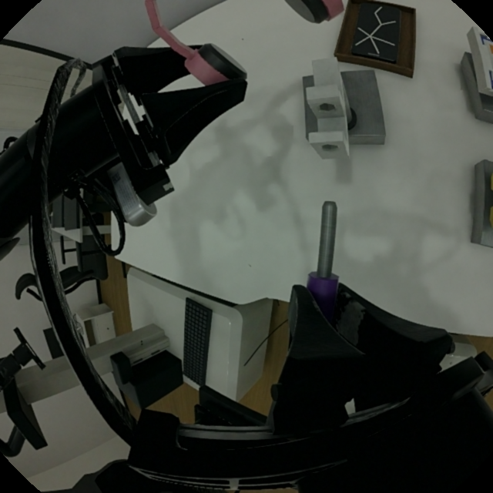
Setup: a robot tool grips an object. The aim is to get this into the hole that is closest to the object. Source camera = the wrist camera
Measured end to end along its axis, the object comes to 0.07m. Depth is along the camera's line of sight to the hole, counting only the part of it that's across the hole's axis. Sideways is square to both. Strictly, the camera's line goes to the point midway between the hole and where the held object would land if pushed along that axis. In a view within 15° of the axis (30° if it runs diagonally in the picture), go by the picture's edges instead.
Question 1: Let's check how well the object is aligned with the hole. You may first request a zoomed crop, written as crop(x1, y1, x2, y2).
crop(260, 90, 440, 270)
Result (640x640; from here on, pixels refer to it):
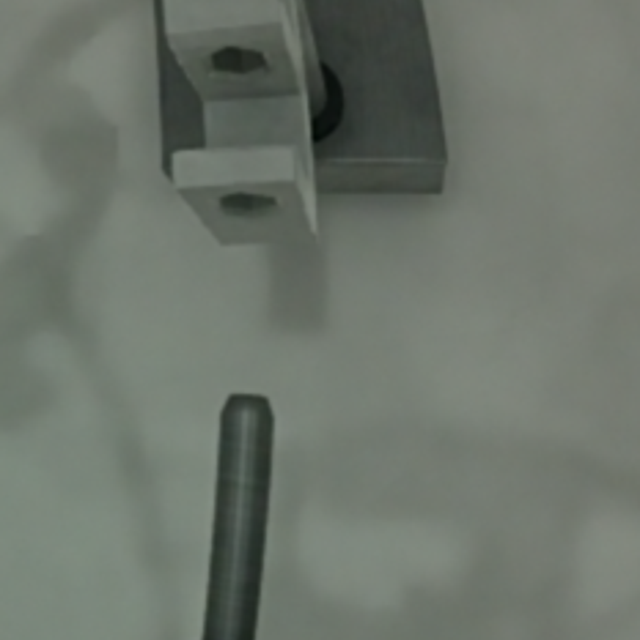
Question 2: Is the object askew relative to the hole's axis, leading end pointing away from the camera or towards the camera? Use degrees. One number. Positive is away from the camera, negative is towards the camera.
-1
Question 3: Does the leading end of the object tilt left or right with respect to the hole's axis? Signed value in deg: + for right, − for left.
1
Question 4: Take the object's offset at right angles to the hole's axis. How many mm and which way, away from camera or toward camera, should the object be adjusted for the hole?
6 mm away from the camera.
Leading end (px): (248, 394)
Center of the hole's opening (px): (246, 205)
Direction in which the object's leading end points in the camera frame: [0.04, -0.99, -0.16]
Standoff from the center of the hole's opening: 30 mm
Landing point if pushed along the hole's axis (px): (245, 194)
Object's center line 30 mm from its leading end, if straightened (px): (237, 605)
